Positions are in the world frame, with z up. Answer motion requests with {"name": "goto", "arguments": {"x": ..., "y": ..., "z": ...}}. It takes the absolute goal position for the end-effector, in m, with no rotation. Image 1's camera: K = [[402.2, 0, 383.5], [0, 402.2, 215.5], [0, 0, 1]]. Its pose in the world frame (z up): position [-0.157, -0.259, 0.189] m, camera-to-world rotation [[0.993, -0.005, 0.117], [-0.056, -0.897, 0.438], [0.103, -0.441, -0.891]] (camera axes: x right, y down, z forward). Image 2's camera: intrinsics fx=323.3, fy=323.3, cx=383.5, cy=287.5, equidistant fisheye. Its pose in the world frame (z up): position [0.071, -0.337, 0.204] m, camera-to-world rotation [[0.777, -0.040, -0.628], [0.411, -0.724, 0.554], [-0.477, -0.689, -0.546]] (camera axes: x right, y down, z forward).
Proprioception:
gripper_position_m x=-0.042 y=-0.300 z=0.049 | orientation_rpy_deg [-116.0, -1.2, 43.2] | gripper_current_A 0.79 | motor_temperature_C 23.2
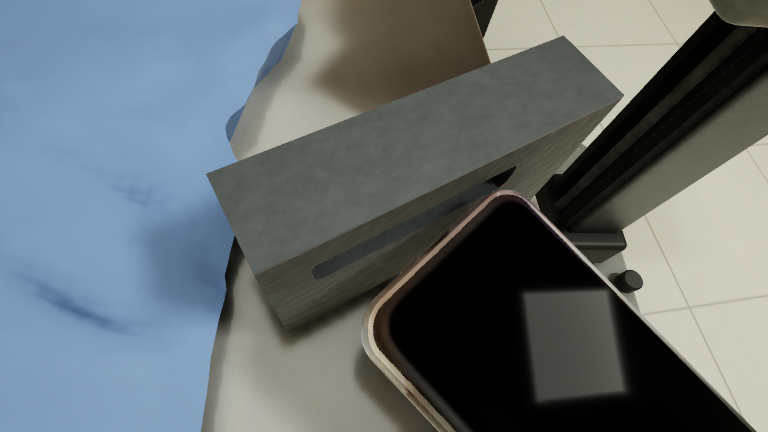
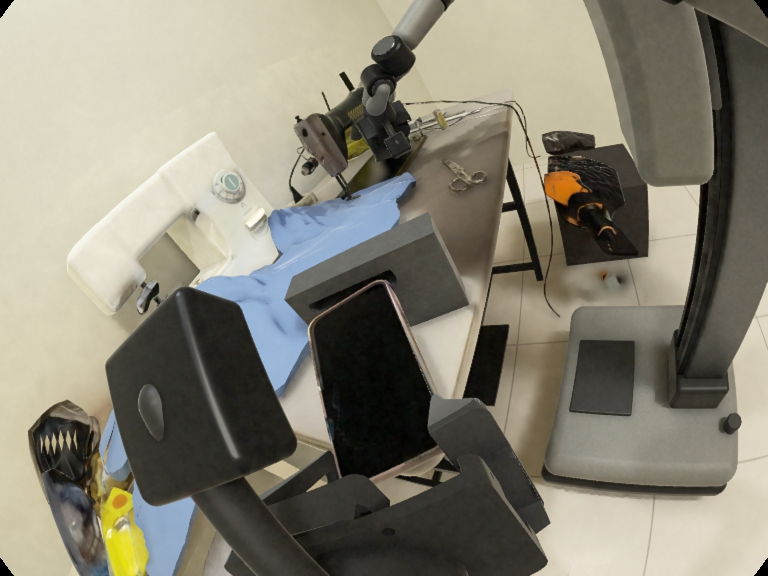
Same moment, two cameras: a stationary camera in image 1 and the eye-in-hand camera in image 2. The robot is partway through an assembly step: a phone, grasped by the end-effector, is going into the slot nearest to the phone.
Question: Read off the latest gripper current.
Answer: 0.79 A
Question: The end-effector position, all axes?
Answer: x=-0.042 y=-0.300 z=0.049
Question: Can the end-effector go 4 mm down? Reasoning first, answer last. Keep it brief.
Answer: Now at x=-0.042 y=-0.300 z=0.049
Move by x=0.000 y=0.000 z=-0.004
x: -0.042 + 0.000 = -0.042
y: -0.300 + 0.000 = -0.300
z: 0.049 - 0.004 = 0.045
So: {"name": "goto", "arguments": {"x": -0.042, "y": -0.300, "z": 0.045}}
